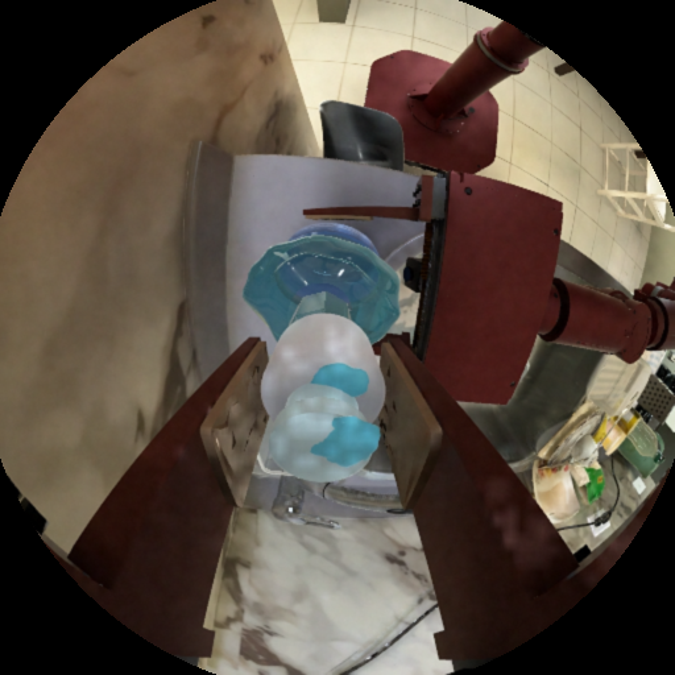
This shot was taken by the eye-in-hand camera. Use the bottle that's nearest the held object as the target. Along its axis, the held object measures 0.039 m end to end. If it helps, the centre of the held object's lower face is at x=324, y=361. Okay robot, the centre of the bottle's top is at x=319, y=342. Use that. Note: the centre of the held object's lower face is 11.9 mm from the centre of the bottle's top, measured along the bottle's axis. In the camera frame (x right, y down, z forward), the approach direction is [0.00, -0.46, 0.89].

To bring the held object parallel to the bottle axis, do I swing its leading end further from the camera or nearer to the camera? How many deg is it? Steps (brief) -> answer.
If it were straight, the held object would be seen about 33° from end-on
It's seen about 26° from end-on
Its back end leans 33 - 26 = 7° nearer to the camera, so its leading end points further from the camera
Final answer: Nearer, 7°
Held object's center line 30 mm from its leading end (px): x=322, y=424
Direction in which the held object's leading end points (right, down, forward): [-0.03, -0.36, 0.93]
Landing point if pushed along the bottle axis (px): x=325, y=342
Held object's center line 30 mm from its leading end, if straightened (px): x=317, y=436
